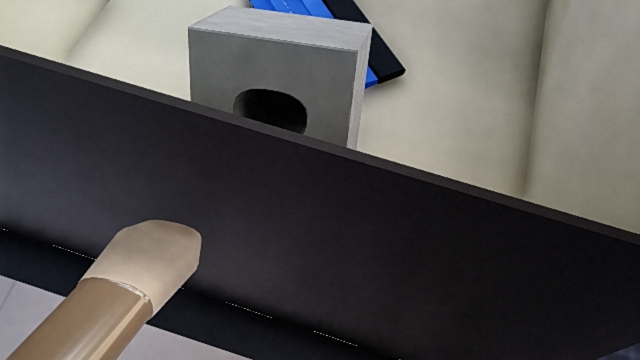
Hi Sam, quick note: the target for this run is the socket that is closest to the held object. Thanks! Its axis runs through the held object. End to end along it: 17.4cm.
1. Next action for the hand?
It's lined up and straight, so push it straight in.
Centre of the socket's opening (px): [269, 115]
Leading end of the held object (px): [171, 233]
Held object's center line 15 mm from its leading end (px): [131, 281]
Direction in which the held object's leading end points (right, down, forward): [0.21, -0.44, 0.87]
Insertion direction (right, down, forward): [0.20, -0.46, 0.86]
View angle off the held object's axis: 42 deg
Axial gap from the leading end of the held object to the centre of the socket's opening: 59 mm
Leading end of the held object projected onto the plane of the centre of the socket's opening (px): [263, 120]
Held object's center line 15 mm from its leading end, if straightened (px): [131, 283]
